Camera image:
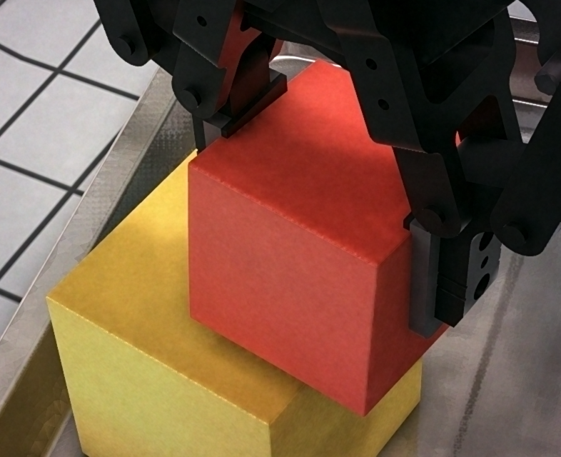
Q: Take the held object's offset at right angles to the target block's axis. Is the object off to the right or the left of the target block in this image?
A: The right
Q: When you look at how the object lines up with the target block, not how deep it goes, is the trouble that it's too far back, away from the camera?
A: No
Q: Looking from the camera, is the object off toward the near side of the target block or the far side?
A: Near side
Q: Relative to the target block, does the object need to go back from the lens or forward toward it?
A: Back from the lens, 17.7 mm.
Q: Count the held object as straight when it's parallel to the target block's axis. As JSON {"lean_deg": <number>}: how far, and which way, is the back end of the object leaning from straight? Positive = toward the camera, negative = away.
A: {"lean_deg": -5}
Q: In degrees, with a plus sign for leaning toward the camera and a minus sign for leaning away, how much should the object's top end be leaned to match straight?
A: +5°
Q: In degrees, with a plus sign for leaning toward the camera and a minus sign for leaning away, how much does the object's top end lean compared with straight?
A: -5°
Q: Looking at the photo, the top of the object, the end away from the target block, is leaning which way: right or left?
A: right
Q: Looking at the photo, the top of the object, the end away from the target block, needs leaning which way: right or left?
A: left
